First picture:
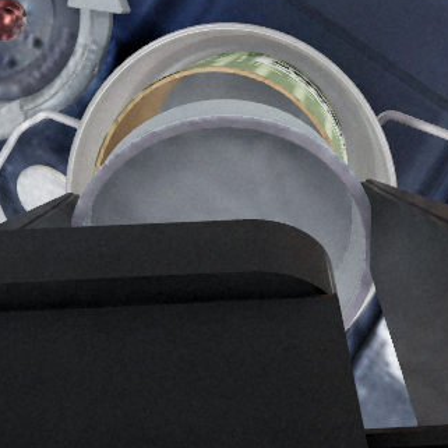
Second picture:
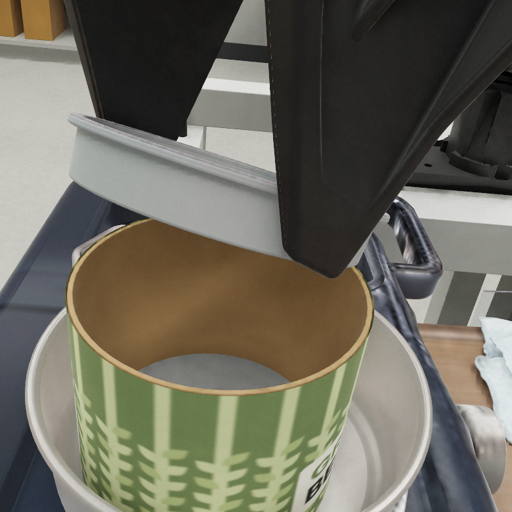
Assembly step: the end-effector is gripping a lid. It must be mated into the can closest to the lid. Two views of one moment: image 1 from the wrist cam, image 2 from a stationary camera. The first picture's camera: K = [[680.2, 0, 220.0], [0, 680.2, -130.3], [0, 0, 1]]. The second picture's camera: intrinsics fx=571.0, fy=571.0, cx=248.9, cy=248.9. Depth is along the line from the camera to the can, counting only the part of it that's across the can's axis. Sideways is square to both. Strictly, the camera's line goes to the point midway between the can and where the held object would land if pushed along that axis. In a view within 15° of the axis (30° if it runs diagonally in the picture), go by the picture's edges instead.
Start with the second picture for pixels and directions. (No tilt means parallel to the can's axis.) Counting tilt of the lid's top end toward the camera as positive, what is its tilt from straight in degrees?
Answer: -22°
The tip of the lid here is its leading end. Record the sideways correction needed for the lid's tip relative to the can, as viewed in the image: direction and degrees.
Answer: Right, 13°
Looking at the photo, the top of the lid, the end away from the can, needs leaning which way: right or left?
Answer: left
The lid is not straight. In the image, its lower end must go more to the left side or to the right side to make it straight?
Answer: right
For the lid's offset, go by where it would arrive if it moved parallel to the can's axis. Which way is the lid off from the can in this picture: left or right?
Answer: left
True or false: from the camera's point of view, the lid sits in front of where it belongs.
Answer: False
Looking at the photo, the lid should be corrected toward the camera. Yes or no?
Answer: Yes
